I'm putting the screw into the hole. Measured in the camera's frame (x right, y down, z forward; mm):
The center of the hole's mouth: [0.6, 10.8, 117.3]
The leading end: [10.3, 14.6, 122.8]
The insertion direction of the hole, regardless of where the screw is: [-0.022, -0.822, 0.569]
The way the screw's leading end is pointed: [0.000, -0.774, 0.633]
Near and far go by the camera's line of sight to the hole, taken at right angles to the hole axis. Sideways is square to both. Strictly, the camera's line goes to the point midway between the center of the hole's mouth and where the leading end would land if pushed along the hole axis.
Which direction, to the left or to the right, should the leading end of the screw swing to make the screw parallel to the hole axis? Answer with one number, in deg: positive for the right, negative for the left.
-1

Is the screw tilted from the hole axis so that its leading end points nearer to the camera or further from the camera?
further

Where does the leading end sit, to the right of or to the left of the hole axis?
right

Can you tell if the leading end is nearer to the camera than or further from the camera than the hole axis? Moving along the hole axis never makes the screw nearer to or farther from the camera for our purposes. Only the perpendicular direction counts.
further
